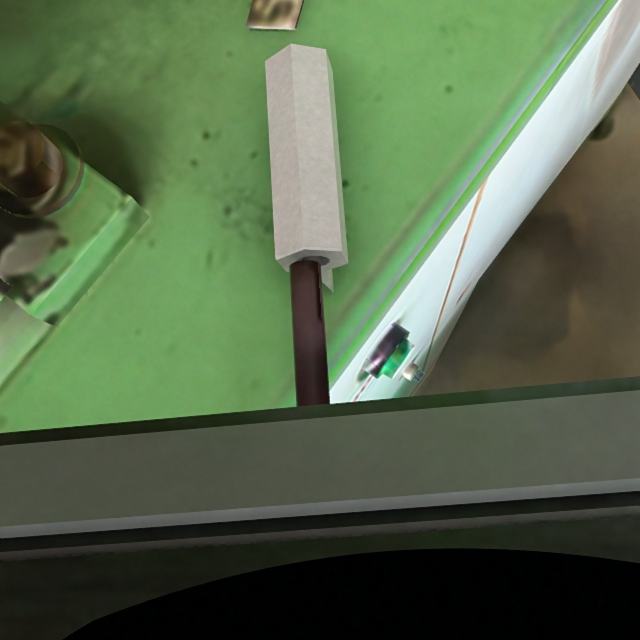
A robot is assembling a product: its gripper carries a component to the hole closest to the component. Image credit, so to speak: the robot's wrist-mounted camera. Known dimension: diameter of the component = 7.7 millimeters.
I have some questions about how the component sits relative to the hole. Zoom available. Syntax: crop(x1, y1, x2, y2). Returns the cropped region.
crop(210, 210, 390, 390)
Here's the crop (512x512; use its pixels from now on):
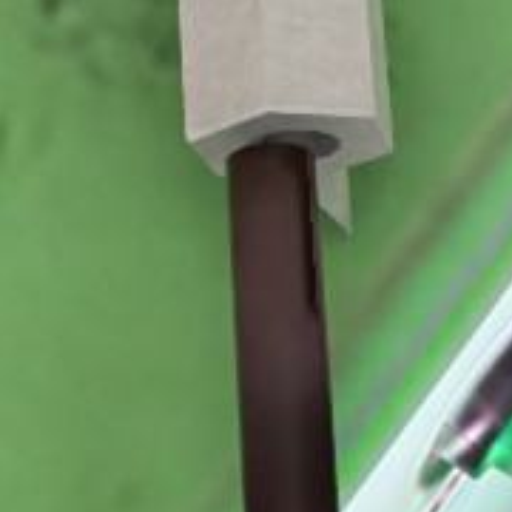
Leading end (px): (270, 159)
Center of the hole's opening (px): (292, 147)
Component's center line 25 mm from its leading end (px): (287, 449)
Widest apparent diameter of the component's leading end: 90 px
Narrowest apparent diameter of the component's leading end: 35 px
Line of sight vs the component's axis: 67°
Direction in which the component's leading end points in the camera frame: [-0.06, -0.95, 0.31]
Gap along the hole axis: 2.3 mm
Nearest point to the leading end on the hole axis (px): (293, 172)
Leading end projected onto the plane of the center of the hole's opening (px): (268, 134)
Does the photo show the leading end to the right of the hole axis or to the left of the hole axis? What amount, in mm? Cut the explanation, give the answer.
Left, 1.9 mm
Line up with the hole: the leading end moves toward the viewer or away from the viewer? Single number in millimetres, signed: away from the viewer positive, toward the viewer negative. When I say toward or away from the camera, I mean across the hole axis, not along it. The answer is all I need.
3.6
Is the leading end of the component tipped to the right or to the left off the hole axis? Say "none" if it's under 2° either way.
none
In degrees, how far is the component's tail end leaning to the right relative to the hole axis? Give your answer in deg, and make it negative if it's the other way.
0
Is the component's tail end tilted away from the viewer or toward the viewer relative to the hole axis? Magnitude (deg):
Toward, 4°
